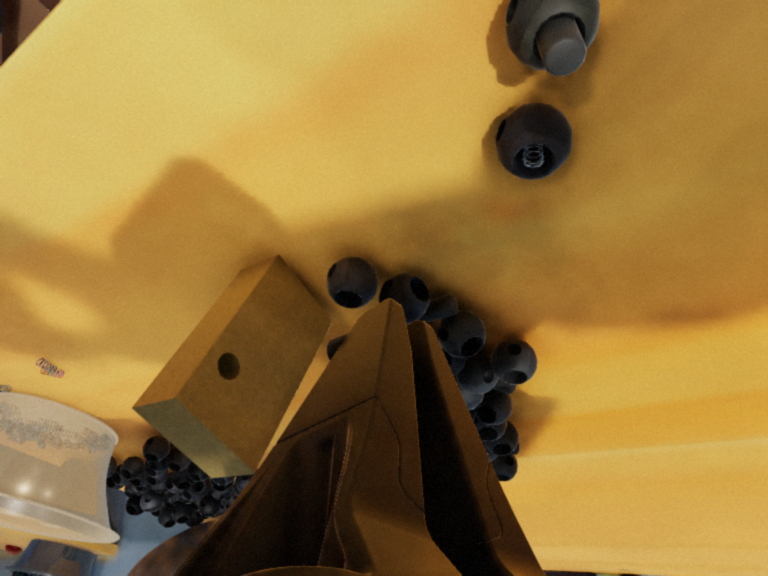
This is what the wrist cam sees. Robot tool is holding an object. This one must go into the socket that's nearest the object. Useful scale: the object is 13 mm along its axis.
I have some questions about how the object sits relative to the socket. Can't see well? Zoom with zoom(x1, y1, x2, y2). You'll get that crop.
zoom(190, 270, 390, 470)
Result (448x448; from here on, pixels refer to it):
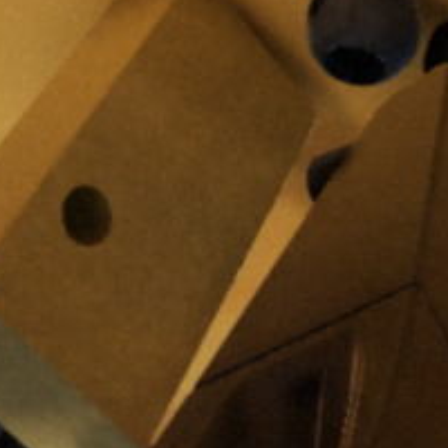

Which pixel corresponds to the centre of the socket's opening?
[87, 215]

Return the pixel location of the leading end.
[326, 188]

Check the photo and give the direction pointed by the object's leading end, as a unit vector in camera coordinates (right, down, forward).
[-0.82, 0.34, 0.46]

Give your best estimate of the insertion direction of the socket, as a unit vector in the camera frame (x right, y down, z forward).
[-0.81, 0.25, 0.52]

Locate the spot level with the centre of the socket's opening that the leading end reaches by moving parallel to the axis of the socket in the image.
[71, 249]

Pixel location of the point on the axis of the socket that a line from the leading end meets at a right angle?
[338, 150]

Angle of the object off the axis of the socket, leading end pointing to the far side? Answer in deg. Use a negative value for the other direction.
-3.9

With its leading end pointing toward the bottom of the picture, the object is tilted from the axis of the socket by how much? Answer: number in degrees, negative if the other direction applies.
5.1

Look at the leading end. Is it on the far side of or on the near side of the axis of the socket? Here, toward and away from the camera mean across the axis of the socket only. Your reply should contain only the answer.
near side

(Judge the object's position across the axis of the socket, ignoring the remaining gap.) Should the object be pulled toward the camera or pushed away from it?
pushed
